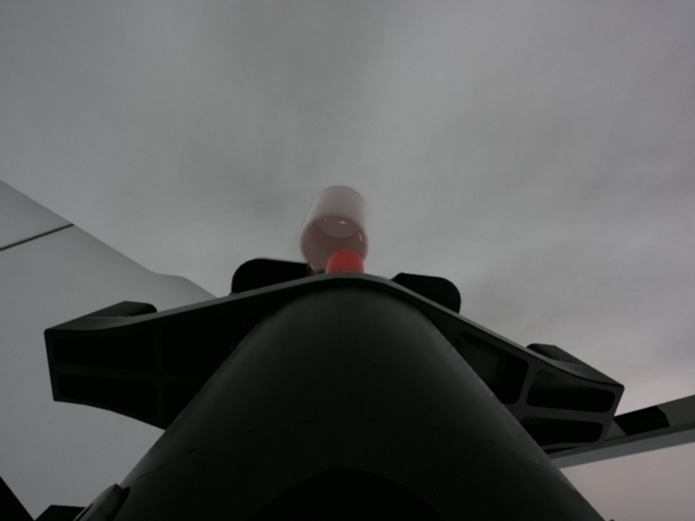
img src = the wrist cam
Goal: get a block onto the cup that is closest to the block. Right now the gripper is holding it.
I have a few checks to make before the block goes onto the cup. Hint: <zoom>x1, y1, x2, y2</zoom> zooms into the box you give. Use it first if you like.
<zoom>260, 190, 410, 340</zoom>
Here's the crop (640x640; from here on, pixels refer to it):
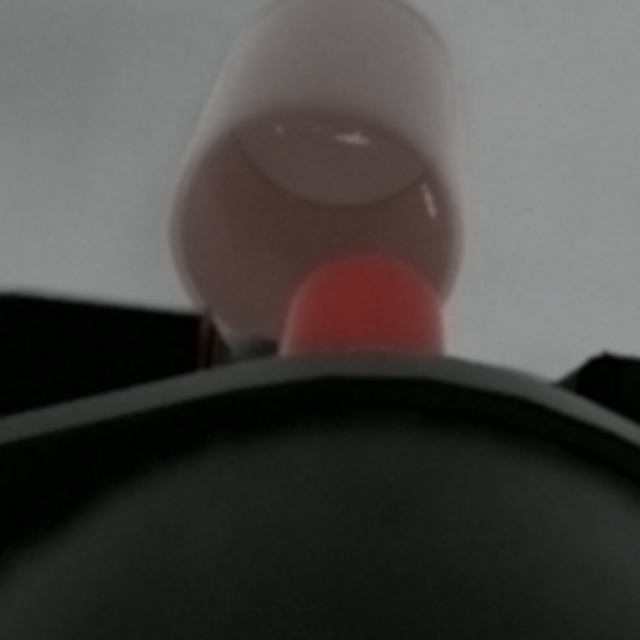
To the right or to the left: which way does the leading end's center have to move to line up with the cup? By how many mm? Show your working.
Leading end at (366, 322), cup at (313, 257)
Gap along the axis ≈ 17.6 mm
Pushed straight on, it lands at (369, 274)
Its miss has a component of 57.2 px to the right
Scale that way ≈ 5.08 px/mm
Offset = 57.2 / 5.08 = 11.3 mm
=> 11.3 mm left
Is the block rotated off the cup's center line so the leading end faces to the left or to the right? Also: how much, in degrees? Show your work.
Leading end at (366, 322)
10 mm back along its center line: (364, 352)
If it were straight, that would be at (364, 353)
The difference has a component of 0.0 px to the left
At about 5.81 px/mm, that's 0.0 / 5.81 = 0.0 mm
Its back end leans asin(0.0 / 10) = 0° that way
=> 0°
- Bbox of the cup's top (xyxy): [174, 124, 453, 372]
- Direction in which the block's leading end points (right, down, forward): [0.03, -0.50, 0.87]
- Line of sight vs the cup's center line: 29°
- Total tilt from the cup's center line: 1°
